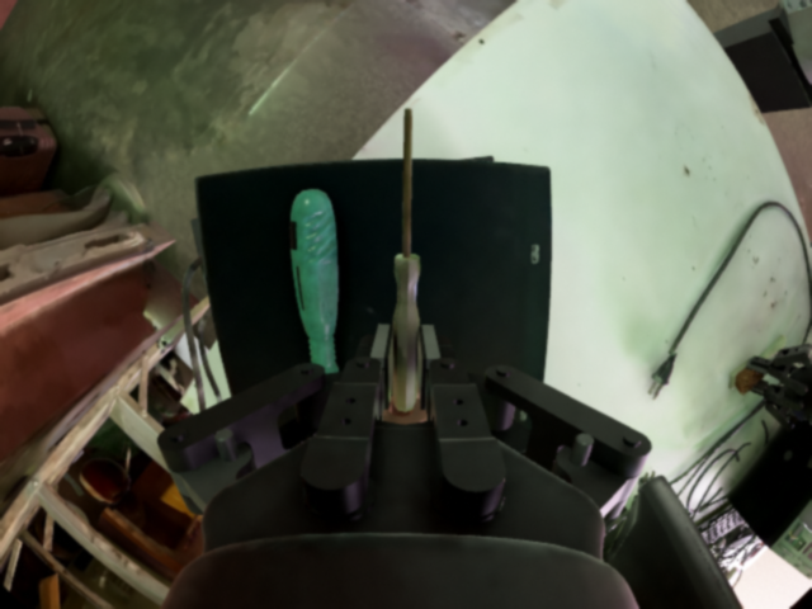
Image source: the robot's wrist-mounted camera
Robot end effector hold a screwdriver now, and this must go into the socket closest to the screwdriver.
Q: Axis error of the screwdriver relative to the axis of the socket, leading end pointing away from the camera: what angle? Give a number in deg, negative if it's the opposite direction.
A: 8
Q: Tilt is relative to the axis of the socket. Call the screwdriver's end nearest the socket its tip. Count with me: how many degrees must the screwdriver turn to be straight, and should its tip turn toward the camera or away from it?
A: 8 degrees, toward the camera.
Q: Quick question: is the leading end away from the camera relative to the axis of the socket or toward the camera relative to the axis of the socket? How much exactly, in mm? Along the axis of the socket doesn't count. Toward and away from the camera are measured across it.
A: Toward, 0.4 mm
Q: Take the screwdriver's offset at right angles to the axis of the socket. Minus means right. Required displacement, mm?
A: 1.6 mm
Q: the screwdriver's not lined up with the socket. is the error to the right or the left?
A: to the right
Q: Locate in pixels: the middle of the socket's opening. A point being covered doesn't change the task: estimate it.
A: (401, 409)
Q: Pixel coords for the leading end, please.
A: (404, 405)
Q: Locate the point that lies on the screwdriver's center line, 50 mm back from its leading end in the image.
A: (405, 314)
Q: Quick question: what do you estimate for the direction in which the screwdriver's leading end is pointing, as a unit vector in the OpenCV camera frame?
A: [-0.01, 0.91, 0.41]
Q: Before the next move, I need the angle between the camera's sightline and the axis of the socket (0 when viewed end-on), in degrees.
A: 57°
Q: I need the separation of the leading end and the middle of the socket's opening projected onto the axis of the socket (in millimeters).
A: 2.9 mm
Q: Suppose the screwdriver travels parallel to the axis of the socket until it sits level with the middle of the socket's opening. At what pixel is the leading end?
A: (404, 409)
